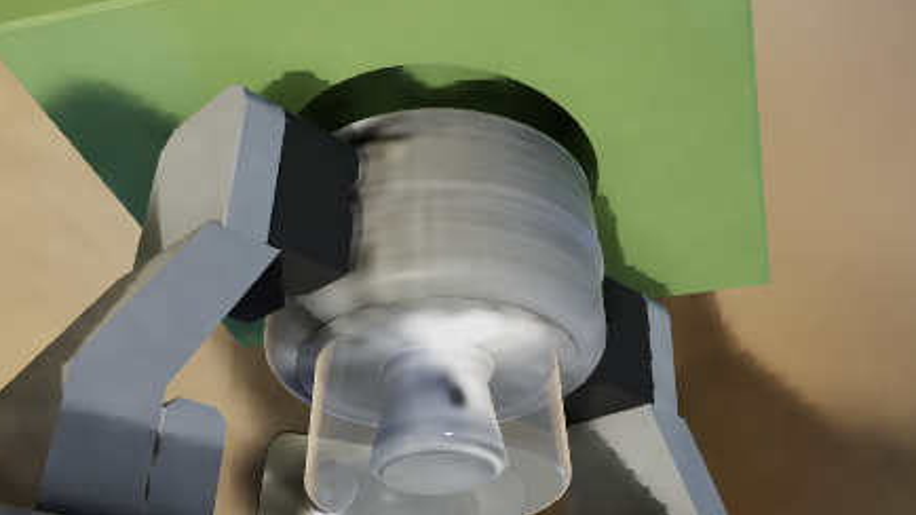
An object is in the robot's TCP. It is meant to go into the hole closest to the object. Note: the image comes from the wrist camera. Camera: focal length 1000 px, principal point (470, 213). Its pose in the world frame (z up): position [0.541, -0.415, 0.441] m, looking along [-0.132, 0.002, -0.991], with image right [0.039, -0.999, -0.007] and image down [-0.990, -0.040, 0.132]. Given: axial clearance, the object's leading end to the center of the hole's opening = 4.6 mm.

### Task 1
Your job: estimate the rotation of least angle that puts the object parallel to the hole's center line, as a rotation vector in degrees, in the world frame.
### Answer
[-3, 4, -3]

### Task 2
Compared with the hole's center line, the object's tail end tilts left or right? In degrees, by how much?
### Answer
Right, 4.6°

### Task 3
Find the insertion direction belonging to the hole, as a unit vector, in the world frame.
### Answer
[0.69, 0.00, -0.73]

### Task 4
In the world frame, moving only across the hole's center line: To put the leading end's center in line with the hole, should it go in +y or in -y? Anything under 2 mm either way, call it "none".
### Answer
none

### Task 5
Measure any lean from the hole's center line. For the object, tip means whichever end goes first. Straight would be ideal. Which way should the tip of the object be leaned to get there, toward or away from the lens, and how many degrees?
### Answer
Away from the lens, 3.4°

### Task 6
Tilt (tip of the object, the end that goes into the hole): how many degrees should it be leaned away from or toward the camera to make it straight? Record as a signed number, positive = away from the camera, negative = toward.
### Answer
3.4°

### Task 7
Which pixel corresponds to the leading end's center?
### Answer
(434, 206)

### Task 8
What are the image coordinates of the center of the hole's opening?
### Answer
(438, 182)

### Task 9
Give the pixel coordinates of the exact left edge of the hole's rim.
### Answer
(278, 170)

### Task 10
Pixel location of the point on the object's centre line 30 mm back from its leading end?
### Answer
(440, 425)

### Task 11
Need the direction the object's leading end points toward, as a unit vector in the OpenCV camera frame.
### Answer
[-0.04, -0.82, 0.58]

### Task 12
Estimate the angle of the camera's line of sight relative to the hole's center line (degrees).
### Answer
49.4°

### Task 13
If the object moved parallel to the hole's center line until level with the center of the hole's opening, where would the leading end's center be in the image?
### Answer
(436, 179)
